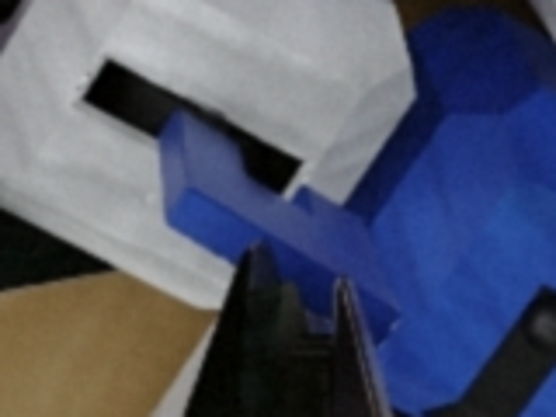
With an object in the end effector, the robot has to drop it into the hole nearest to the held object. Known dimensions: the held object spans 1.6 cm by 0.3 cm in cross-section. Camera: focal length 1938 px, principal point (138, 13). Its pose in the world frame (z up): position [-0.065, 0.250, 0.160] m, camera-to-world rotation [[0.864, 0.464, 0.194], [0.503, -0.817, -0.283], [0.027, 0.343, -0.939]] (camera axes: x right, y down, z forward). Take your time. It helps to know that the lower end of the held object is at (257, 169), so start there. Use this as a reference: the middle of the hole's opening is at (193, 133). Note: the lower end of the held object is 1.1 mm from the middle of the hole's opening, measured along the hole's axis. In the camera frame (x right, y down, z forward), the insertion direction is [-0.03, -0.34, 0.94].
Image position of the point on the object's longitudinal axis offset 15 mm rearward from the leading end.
(274, 233)
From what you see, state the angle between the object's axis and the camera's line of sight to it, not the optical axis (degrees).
16.7
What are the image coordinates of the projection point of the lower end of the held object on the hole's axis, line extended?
(194, 139)
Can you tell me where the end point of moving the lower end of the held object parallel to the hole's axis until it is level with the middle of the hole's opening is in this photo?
(256, 163)
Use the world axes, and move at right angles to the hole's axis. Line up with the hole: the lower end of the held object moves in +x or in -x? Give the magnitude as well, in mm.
5 mm -x
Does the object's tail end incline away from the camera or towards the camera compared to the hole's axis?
Towards
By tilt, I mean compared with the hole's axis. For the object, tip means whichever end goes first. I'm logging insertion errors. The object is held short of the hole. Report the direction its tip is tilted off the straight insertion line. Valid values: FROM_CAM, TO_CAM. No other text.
FROM_CAM
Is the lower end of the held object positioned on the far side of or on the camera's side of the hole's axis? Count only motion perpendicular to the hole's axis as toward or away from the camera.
Far side
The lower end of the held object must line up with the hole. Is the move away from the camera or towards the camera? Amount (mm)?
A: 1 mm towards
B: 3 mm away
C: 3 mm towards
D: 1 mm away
C
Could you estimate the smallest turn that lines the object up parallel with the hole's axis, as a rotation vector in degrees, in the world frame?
[7, 5, 0]
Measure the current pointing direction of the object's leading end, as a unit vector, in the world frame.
[0.08, -0.12, -0.99]
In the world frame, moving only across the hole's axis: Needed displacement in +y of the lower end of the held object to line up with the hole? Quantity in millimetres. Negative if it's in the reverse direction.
0
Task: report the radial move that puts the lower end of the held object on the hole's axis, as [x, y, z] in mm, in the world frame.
[-5.3, -0.2, 0.0]
